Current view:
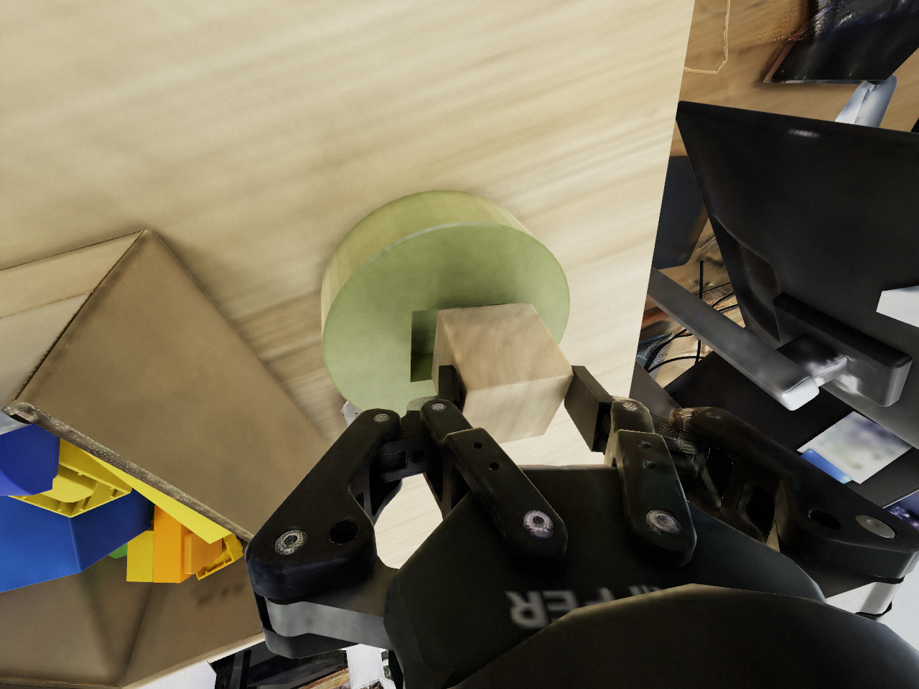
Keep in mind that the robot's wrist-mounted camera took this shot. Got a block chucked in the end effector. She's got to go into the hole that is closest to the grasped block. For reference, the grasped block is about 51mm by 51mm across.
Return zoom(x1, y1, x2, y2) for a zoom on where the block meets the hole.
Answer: zoom(330, 210, 570, 450)
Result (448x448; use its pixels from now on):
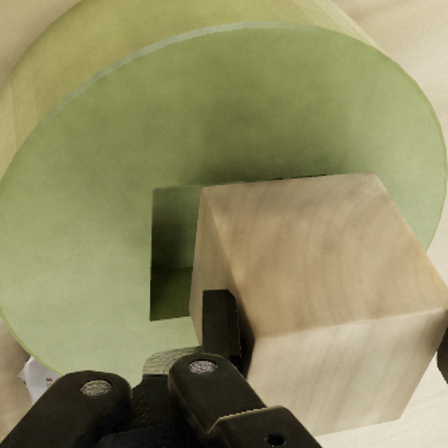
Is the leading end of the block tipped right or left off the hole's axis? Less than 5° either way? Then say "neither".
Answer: neither
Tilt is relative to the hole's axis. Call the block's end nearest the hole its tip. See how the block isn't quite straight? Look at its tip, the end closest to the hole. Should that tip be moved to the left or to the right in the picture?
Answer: Left
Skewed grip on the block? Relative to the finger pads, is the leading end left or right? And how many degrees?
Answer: 13.8° left
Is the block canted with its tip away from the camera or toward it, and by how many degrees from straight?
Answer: Tip toward the camera, 5.3°
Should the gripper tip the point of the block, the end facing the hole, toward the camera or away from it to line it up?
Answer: Away from it
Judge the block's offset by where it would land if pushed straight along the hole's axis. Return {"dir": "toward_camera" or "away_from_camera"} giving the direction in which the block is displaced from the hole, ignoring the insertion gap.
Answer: {"dir": "toward_camera"}
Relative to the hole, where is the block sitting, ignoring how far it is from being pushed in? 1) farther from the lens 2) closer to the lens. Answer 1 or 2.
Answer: 2
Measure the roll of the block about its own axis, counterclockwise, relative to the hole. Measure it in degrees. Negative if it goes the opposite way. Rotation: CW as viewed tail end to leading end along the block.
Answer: 0.7
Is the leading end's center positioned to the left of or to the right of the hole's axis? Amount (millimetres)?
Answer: 13 mm right
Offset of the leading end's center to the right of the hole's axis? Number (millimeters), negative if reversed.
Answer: 13
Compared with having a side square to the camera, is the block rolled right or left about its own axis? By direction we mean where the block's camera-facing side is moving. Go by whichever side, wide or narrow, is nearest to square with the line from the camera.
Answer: Right
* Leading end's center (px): (276, 243)
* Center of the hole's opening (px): (234, 251)
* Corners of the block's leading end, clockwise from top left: (200, 185), (375, 169), (336, 288), (188, 308)
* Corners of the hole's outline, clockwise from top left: (152, 188), (327, 174), (299, 301), (149, 321)
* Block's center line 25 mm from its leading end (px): (304, 306)
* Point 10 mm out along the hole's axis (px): (243, 272)
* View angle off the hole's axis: 43.7°
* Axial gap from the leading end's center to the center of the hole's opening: 6 mm
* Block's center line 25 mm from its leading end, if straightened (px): (306, 300)
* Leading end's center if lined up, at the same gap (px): (239, 263)
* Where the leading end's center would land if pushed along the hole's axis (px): (270, 231)
